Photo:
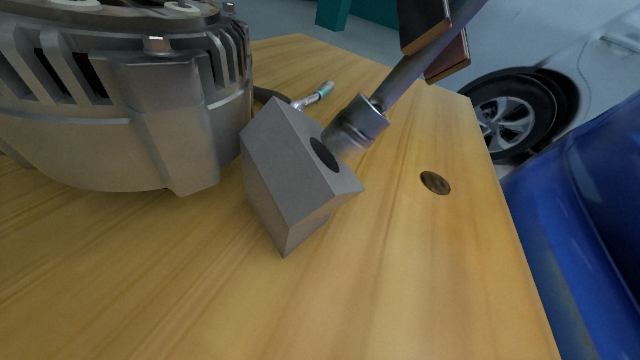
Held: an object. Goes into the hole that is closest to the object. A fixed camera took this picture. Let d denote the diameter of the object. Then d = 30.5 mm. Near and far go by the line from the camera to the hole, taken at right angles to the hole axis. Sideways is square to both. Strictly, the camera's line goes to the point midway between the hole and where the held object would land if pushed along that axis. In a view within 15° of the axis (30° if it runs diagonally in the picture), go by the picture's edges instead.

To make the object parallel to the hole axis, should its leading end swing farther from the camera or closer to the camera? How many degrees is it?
Closer, 7°
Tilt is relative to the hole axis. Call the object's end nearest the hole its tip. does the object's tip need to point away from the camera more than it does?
no
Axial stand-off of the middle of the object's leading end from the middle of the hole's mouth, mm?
9 mm
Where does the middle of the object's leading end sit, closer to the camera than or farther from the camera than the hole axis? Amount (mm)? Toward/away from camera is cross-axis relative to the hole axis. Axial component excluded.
Unclear from this view: somewhere between 1 mm closer and 10 mm farther. I'd look again from closer, or from another side.
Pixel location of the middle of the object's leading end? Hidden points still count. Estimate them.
[336, 148]
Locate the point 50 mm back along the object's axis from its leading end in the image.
[394, 88]
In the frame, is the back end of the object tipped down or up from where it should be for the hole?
up
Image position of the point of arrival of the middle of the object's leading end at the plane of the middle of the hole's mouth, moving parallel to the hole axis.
[327, 156]
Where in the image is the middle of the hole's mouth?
[325, 154]
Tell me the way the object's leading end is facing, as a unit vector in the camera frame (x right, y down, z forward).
[-0.62, 0.62, 0.48]
